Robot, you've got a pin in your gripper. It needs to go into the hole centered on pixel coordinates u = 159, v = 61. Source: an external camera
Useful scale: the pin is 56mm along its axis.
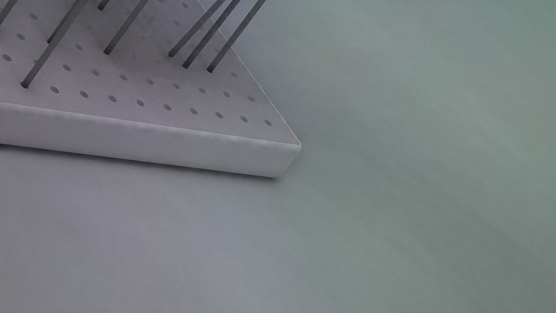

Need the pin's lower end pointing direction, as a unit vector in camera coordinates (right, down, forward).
[-0.62, 0.62, 0.47]

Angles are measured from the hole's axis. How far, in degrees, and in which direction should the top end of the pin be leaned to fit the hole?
5.4° to the left

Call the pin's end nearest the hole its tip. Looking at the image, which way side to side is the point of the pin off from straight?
Left

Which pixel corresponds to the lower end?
(169, 56)

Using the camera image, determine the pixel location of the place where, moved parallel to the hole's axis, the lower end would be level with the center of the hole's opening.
(168, 57)

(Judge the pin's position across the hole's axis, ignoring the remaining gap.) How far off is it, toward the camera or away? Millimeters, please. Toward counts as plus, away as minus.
-5 mm

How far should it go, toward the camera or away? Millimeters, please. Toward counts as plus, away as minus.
+5 mm

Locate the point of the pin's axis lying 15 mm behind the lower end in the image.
(203, 19)

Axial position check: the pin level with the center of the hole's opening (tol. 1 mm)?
yes
